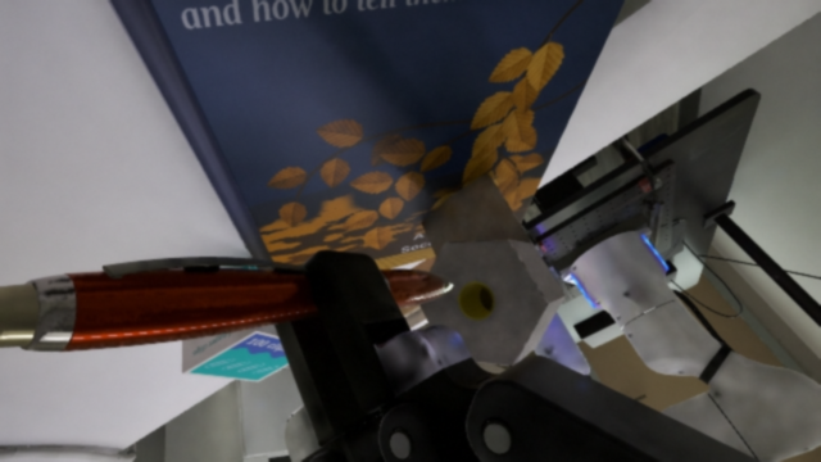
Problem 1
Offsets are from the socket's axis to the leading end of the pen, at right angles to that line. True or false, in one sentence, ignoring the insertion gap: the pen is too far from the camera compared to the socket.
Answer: True, it is too far from the camera.
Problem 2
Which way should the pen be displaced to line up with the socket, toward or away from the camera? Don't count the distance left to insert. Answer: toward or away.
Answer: toward
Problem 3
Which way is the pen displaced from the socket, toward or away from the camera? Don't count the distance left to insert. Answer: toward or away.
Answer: away
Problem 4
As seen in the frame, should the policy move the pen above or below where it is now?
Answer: Below
